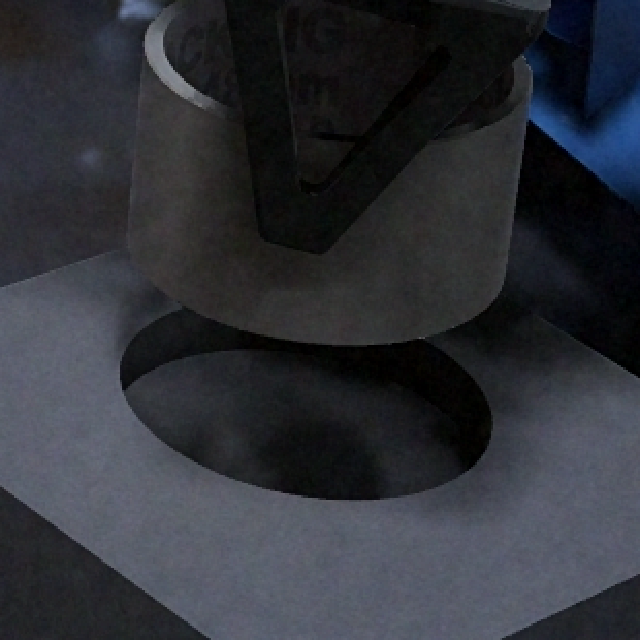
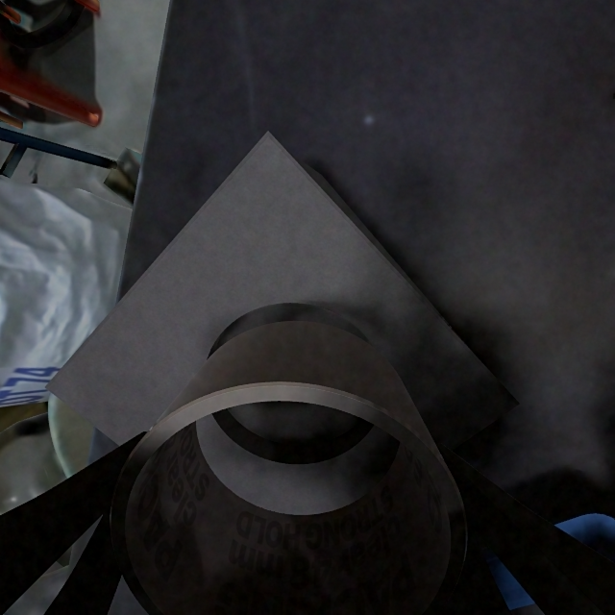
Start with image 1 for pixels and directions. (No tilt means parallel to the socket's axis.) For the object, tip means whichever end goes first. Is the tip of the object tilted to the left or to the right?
The tip is tilted to the right.
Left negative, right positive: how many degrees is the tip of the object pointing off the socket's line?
3.5°
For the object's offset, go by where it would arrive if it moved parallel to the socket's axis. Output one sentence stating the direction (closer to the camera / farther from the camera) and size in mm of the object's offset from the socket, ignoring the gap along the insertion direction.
The object is 4.5 mm farther from the camera.
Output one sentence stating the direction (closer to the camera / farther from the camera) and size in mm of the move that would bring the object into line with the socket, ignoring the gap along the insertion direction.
Move it 4.5 mm closer to the camera.
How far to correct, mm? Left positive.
-3.9 mm
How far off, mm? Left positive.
3.9 mm
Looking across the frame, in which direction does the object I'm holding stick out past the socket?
To the left.
